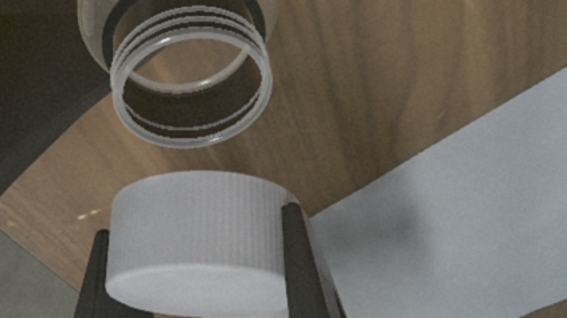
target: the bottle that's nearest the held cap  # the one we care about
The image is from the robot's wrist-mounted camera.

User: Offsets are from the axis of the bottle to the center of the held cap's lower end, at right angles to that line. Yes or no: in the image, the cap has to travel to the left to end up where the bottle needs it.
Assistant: No
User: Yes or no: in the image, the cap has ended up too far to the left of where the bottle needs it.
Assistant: Yes
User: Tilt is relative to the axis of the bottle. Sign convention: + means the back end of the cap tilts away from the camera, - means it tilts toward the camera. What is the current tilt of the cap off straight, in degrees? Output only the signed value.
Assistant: +13
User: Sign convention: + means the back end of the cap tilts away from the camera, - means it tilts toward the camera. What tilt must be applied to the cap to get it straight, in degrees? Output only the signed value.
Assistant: -13
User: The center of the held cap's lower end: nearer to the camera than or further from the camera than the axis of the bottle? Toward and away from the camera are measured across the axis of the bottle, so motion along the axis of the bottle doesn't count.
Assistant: further
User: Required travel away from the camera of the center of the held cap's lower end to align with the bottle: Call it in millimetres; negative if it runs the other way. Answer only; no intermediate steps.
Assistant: -12.7
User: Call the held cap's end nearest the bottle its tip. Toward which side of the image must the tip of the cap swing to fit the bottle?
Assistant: Left
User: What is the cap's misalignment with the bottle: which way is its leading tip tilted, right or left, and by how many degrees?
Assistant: Right, 9 degrees
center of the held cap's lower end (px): [200, 206]
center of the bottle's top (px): [193, 97]
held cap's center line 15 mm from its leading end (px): [198, 280]
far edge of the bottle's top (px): [201, 149]
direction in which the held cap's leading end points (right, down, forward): [0.04, -0.89, 0.45]
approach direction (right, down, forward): [-0.09, -0.75, 0.65]
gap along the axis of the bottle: 18.2 mm
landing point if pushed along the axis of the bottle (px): [189, 139]
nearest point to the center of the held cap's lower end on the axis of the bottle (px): [204, 164]
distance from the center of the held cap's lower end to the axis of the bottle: 12.9 mm
